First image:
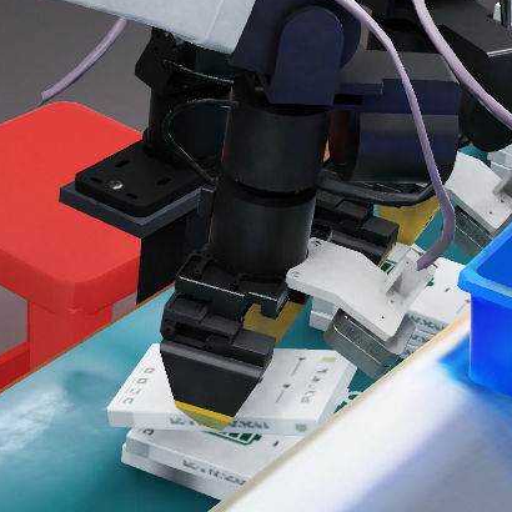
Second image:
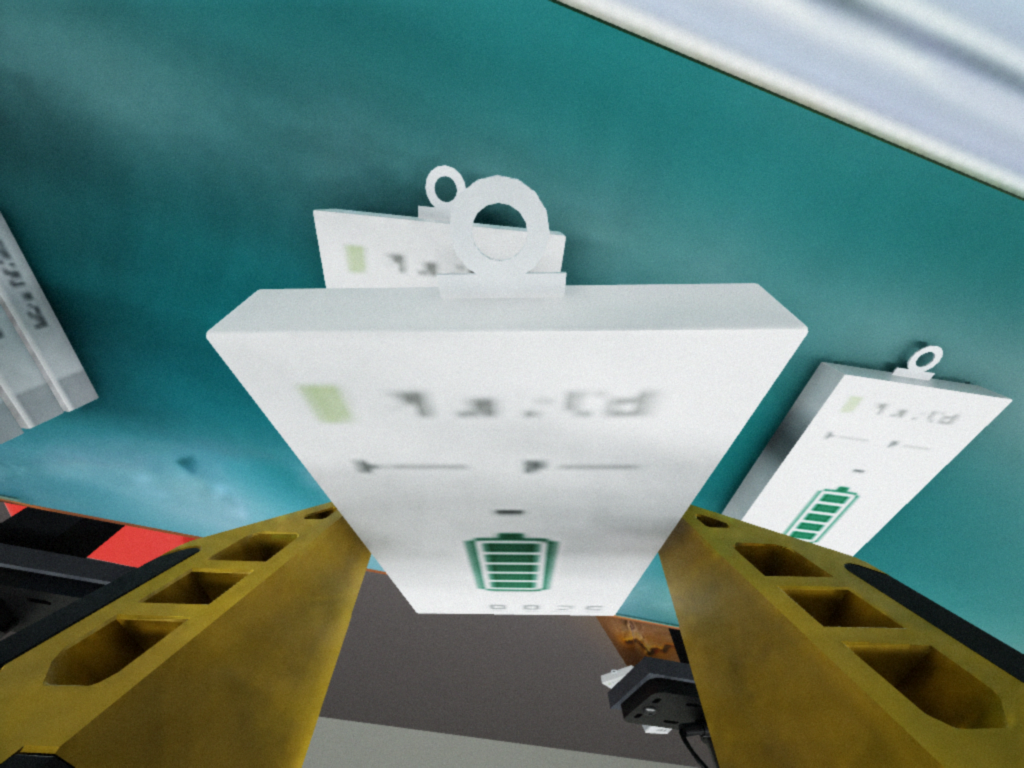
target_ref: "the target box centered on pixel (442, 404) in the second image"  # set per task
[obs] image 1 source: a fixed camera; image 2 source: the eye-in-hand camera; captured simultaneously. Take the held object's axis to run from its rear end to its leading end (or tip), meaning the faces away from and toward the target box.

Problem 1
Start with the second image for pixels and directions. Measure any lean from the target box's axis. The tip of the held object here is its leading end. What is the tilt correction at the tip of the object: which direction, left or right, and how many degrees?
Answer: Right, 3°

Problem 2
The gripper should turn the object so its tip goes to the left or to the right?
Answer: So the tip goes to the right.

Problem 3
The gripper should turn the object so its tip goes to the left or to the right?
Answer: So the tip goes to the right.

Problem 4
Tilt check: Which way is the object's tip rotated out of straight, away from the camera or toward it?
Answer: The tip is rotated 13° toward the camera.

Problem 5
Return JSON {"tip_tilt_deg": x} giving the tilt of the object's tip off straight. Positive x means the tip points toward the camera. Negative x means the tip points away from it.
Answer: {"tip_tilt_deg": 13}

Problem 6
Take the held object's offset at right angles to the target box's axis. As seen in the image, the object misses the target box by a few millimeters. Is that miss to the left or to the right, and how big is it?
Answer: To the right, 28.9 mm

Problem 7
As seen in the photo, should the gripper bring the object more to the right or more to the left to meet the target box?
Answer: It should bring it more to the left.

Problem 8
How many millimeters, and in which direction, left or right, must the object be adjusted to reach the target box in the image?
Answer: 28.9 mm, left

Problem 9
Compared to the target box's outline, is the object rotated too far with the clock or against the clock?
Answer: against
